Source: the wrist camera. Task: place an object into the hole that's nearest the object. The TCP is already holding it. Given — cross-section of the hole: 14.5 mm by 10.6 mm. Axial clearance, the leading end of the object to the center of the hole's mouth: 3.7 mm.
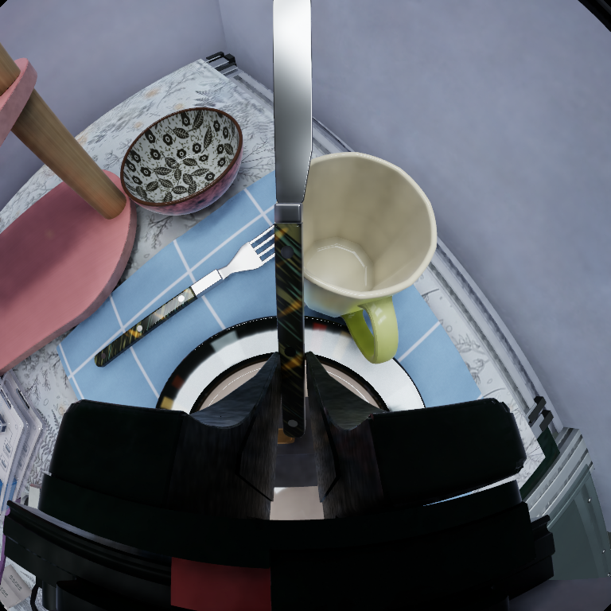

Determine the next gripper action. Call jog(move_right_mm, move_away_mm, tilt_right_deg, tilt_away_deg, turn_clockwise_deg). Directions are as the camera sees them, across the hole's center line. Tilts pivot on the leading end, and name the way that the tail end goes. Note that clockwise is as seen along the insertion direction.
jog(-9.0, 2.3, 1, 1, -10)
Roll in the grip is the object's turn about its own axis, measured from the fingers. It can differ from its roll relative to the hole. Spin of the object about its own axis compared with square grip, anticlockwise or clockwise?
Clockwise
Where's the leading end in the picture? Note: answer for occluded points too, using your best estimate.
(294, 433)
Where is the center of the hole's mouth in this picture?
(279, 436)
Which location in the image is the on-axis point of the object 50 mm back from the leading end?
(292, 363)
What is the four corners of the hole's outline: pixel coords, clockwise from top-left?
(267, 430), (291, 429), (291, 442), (266, 442)
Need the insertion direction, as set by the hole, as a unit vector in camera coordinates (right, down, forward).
[0.00, 0.93, 0.36]
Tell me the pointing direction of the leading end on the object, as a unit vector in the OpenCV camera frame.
[0.00, 0.93, 0.37]
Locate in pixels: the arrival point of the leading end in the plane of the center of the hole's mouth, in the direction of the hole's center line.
(294, 438)
